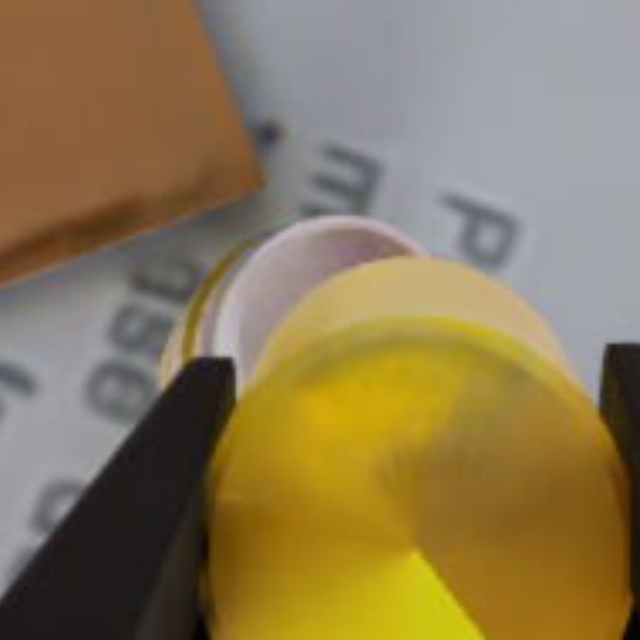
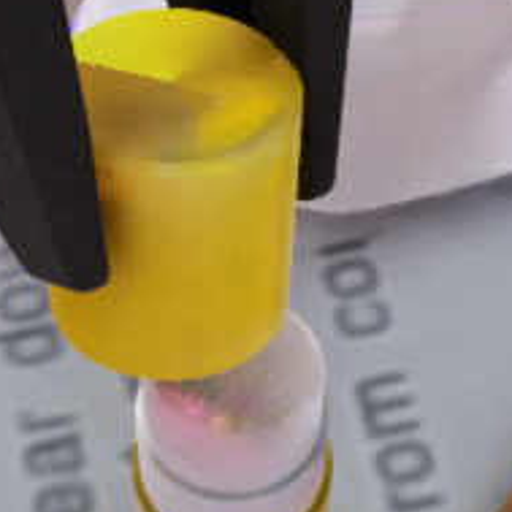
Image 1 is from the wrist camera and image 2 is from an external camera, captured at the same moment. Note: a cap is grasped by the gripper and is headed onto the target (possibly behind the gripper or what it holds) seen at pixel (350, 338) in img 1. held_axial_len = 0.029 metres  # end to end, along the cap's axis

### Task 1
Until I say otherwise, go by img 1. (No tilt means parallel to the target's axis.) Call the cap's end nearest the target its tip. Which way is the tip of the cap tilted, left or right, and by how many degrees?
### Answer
Right, 9.5 degrees
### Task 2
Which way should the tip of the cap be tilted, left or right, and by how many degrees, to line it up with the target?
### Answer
Left, 9.5 degrees
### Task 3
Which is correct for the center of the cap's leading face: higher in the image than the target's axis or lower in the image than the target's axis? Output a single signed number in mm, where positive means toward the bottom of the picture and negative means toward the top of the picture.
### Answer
+7.1
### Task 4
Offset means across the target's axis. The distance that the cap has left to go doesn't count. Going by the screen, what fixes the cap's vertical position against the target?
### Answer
Bring it higher
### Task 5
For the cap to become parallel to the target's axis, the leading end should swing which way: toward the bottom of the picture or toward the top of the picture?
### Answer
down
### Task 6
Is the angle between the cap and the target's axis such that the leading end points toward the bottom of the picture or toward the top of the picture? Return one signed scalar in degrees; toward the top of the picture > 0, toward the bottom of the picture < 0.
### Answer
+12.7
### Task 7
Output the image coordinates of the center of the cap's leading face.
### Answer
(412, 432)
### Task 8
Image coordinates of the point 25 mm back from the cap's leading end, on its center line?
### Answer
(415, 529)
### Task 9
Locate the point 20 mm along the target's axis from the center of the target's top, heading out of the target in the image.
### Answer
(391, 321)
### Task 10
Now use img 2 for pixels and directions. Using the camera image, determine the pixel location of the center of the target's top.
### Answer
(233, 355)
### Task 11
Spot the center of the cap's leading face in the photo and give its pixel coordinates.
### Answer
(169, 291)
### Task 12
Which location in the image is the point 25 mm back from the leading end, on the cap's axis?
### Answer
(171, 113)
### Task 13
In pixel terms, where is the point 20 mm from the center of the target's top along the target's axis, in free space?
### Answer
(235, 265)
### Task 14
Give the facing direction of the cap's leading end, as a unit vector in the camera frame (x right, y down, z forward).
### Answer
[-0.06, 0.74, 0.68]
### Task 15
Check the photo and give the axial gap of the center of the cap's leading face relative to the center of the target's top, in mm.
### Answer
7.2 mm
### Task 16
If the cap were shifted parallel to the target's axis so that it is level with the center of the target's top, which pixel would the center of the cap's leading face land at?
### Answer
(171, 322)
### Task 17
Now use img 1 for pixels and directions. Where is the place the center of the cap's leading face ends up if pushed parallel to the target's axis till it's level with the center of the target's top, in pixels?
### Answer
(396, 432)
